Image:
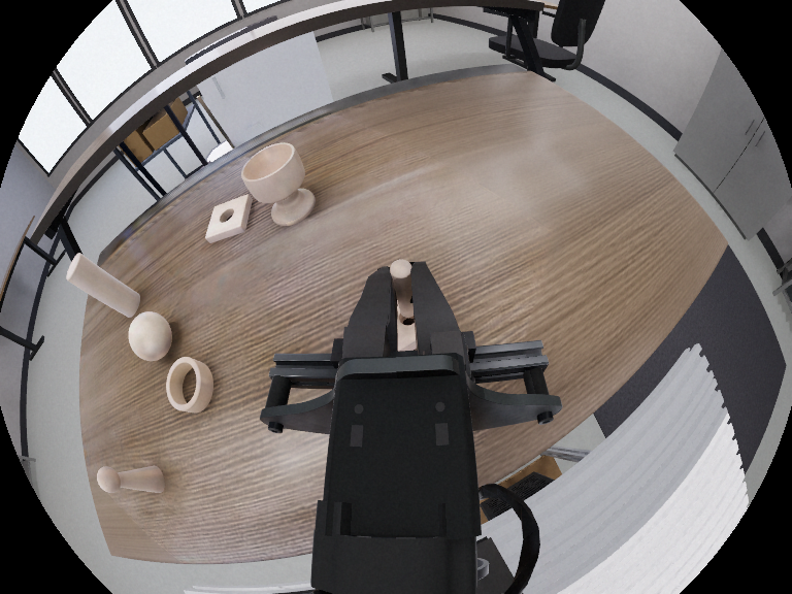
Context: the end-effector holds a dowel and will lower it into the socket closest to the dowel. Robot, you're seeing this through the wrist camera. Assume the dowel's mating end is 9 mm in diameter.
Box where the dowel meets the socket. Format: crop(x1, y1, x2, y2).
crop(360, 240, 470, 350)
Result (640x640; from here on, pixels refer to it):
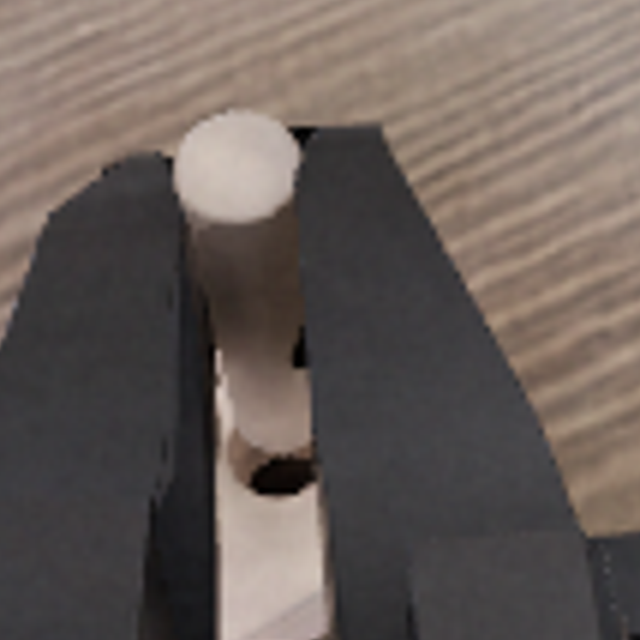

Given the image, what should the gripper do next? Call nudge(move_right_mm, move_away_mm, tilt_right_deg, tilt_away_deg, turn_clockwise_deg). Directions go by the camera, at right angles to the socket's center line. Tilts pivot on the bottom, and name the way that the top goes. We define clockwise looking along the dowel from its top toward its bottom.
nudge(-0.8, -2.3, 0, 2, 0)
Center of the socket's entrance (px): (277,447)
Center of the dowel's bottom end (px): (279,409)
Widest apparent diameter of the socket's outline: 102 px
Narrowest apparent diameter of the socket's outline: 95 px
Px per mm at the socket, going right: 10.2
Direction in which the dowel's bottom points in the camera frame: [0.10, 0.39, 0.92]
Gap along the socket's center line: 3.9 mm
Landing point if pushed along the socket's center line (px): (282,424)
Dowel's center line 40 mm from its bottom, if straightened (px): (238,204)
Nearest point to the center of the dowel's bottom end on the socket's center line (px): (274,432)
